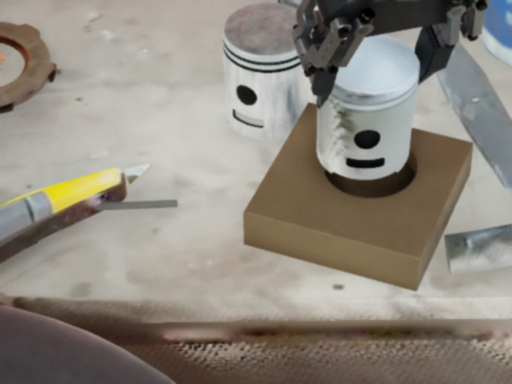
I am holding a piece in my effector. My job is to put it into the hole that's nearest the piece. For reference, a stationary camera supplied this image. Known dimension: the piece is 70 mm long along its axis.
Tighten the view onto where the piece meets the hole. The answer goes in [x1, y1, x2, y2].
[240, 10, 460, 230]
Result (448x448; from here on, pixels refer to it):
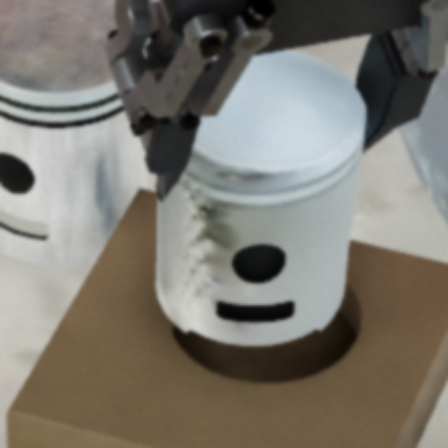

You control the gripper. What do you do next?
Move the piece 4.9 mm right and 7.8 mm closer to the camera. Then guide it straight in.
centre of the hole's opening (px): (264, 315)
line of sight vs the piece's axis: 48°
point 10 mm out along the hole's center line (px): (265, 289)
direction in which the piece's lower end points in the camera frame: [-0.01, 0.73, 0.69]
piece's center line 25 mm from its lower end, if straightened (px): (252, 221)
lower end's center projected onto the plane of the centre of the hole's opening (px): (248, 297)
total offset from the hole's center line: 9.2 mm
